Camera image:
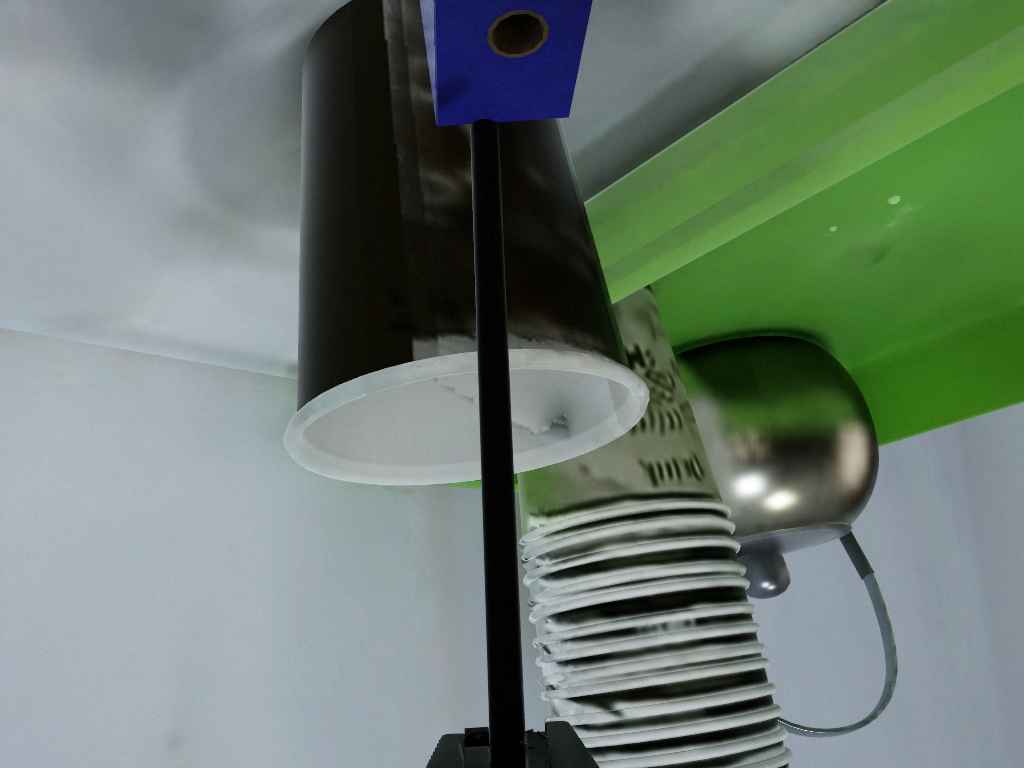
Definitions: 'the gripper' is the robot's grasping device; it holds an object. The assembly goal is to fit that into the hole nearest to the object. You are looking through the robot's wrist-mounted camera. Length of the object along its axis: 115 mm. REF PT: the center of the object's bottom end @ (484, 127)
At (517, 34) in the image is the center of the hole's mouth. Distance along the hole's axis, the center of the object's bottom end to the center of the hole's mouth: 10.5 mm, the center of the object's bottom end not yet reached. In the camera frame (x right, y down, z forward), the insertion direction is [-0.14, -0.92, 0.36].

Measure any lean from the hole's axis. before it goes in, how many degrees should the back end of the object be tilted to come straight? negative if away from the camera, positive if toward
+2°
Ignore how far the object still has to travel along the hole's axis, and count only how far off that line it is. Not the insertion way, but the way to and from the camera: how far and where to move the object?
6 mm closer to the camera
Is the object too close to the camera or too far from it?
Too far
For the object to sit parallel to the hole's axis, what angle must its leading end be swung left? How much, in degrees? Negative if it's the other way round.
6
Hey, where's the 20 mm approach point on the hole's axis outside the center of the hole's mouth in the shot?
(538, 146)
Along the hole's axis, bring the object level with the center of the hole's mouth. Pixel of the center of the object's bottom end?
(475, 72)
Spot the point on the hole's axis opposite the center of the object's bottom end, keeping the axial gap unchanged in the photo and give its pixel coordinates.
(528, 91)
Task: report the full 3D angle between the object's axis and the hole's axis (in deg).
6°
